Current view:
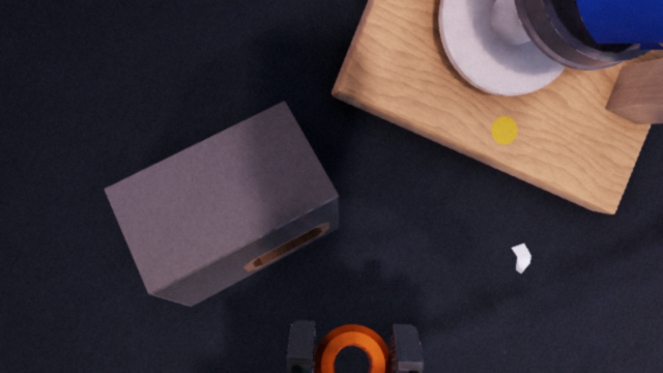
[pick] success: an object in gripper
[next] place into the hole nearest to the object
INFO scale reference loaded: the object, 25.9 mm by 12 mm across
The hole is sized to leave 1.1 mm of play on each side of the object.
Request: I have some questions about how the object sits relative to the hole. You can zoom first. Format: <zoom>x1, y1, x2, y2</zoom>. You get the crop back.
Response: <zoom>160, 143, 390, 373</zoom>
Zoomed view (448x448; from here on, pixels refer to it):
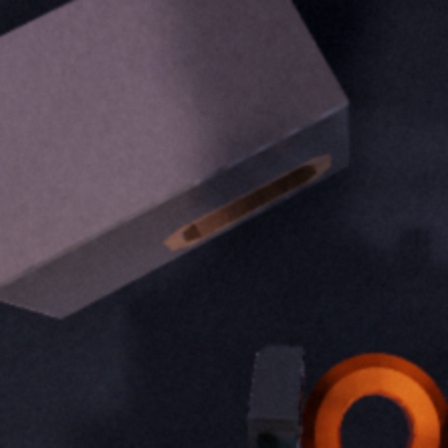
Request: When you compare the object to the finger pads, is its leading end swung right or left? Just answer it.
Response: left
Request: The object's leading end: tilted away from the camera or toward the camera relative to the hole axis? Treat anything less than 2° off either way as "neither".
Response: neither
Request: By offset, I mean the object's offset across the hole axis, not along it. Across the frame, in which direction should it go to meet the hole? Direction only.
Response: left
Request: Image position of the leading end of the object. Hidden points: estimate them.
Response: (340, 363)
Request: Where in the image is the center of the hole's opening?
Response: (250, 203)
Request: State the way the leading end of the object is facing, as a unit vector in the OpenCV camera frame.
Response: [-0.47, -0.84, 0.27]
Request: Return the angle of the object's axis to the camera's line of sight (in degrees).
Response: 88°
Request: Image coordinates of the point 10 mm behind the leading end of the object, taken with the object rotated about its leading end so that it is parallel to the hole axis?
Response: (367, 416)
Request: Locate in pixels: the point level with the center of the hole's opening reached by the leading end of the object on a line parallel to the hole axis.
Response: (253, 198)
